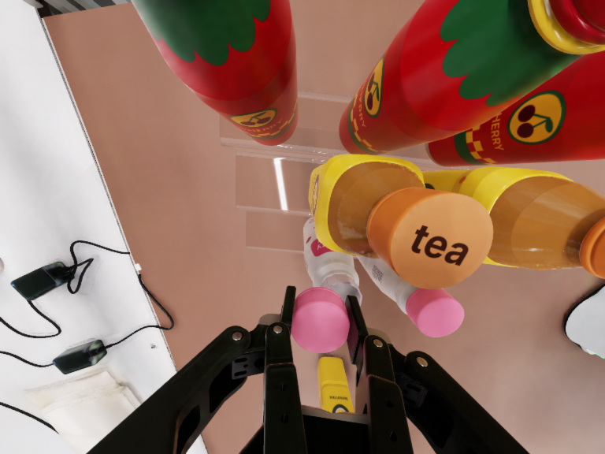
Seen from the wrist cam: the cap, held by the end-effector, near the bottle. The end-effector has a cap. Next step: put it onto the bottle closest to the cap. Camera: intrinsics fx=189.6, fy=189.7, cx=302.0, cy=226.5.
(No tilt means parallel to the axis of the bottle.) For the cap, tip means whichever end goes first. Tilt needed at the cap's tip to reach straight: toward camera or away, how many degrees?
Toward, 4°

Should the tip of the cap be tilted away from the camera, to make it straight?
No

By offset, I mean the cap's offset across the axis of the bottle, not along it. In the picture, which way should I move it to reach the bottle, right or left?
right

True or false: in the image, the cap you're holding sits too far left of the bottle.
True

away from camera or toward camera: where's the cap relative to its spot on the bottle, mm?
toward camera, 5.0 mm

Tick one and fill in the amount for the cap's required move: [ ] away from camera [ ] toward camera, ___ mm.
Away from camera, 5.0 mm

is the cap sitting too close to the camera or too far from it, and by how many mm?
too close to the camera, 5.0 mm
